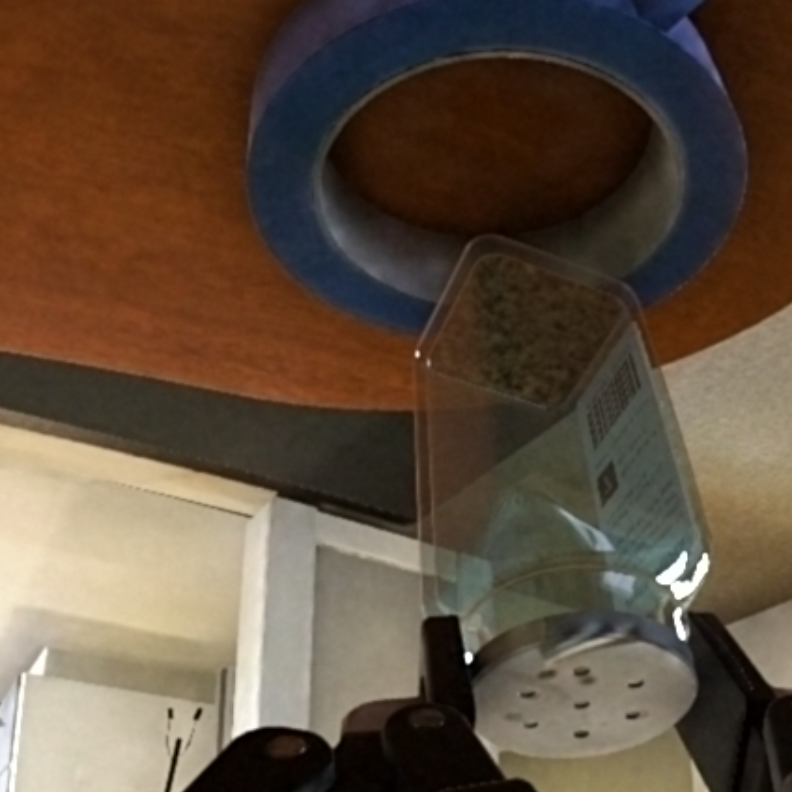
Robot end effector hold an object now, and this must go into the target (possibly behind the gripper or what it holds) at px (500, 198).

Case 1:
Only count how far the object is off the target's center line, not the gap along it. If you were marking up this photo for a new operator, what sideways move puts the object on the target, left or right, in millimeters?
Left, 2 mm

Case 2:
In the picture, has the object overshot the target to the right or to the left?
It has overshot to the right.

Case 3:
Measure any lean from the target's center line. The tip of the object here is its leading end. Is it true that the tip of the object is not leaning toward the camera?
Yes

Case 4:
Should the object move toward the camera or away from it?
toward

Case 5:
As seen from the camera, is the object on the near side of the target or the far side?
far

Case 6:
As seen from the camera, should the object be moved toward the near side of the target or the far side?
near

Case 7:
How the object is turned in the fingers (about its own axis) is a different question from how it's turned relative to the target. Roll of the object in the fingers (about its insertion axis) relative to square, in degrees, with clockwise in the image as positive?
21°

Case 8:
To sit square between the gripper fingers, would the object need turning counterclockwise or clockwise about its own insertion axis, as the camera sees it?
Counterclockwise

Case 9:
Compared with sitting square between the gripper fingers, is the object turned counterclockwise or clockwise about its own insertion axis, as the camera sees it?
Clockwise

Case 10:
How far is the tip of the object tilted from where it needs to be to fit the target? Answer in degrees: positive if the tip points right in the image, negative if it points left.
-2°
